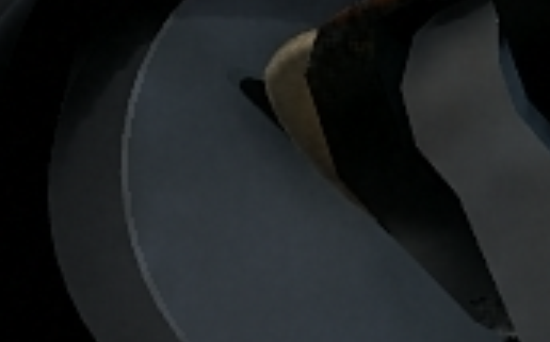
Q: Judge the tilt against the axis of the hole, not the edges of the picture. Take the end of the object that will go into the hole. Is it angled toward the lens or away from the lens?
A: Away from the lens
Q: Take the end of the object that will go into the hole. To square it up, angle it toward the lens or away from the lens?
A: Toward the lens
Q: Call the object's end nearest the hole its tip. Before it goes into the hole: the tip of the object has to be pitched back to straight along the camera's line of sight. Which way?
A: Toward the lens
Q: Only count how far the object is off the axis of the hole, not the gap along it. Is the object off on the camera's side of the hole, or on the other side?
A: the camera's side
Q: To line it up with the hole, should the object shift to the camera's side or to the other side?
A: the other side
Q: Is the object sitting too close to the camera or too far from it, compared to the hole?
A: Too close
